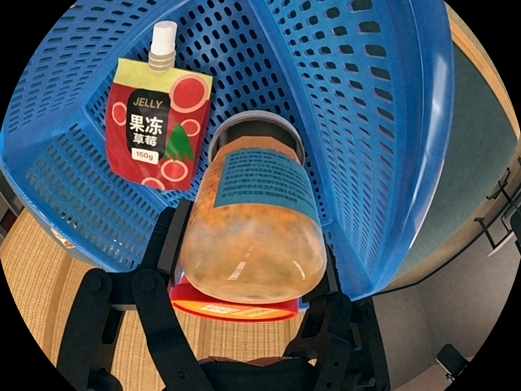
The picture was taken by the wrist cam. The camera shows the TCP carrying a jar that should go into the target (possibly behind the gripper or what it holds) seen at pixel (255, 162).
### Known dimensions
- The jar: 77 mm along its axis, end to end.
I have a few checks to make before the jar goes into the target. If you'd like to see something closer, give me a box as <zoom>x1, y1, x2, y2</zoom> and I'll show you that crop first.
<zoom>120, 50, 420, 350</zoom>
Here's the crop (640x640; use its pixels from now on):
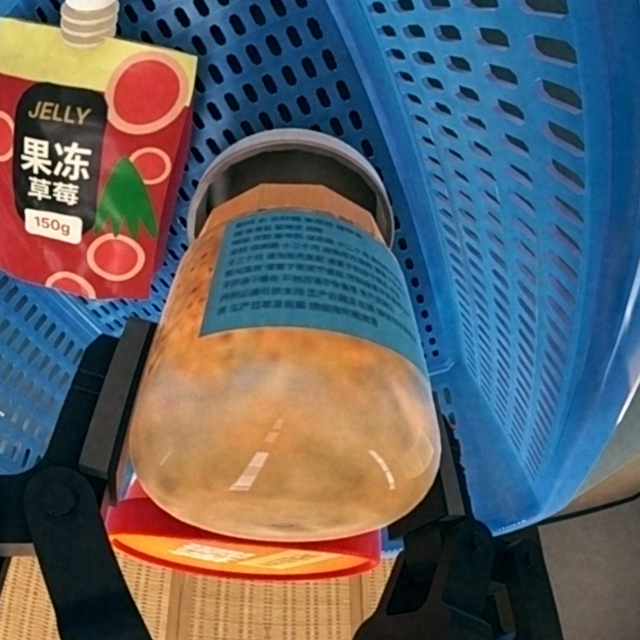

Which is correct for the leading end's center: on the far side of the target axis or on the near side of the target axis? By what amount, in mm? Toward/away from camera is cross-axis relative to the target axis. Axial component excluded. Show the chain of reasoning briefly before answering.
Leading end at (290, 270), target at (289, 240)
Gap along the axis ≈ 10.9 mm
Pushed straight in, it lands at (291, 249)
Its miss has a component of 9.7 px to the far side
Scale that way ≈ 2.42 px/mm
Offset = 9.7 / 2.42 = 4.0 mm
So: far side, 4.0 mm

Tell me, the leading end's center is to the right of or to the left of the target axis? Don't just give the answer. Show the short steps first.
Leading end at (290, 270), target at (289, 240)
Gap along the axis ≈ 10.9 mm
Pushed straight in, it lands at (291, 249)
Its miss has a component of 2.2 px right
Scale that way ≈ 2.99 px/mm
Offset = 2.2 / 2.99 = 0.7 mm
So: right

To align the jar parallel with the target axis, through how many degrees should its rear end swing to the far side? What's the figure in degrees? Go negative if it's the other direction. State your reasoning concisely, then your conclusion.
If it were straight, the jar would be seen about 39° from end-on
It's seen about 41° from end-on
Its rear end leans 41 - 39 = 2° to the far side, so its leading end points to the near side
So: -2
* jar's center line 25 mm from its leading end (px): (288, 329)
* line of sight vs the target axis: 35 deg
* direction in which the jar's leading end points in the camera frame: [0.01, -0.72, 0.69]
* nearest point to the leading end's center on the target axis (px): (288, 259)
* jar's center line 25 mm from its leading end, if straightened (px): (288, 328)
